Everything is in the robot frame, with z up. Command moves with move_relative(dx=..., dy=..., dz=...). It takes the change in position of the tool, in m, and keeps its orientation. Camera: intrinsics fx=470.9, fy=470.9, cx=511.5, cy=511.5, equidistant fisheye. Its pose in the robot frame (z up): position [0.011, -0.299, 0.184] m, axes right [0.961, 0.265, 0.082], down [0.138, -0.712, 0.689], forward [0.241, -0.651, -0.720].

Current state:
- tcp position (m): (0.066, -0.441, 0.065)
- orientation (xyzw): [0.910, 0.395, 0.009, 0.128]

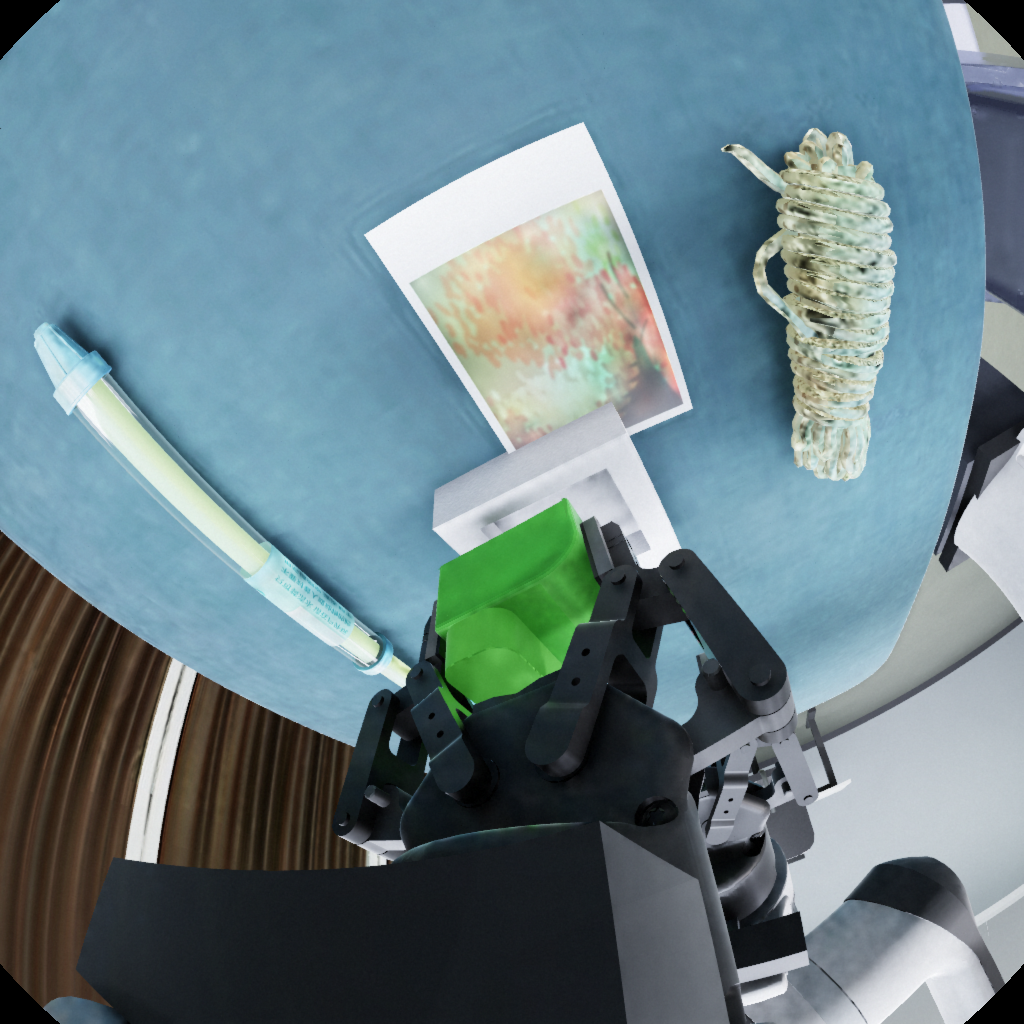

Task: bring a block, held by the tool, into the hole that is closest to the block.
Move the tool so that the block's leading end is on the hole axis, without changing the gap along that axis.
move_relative(dx=0.021, dy=0.000, dz=0.000)
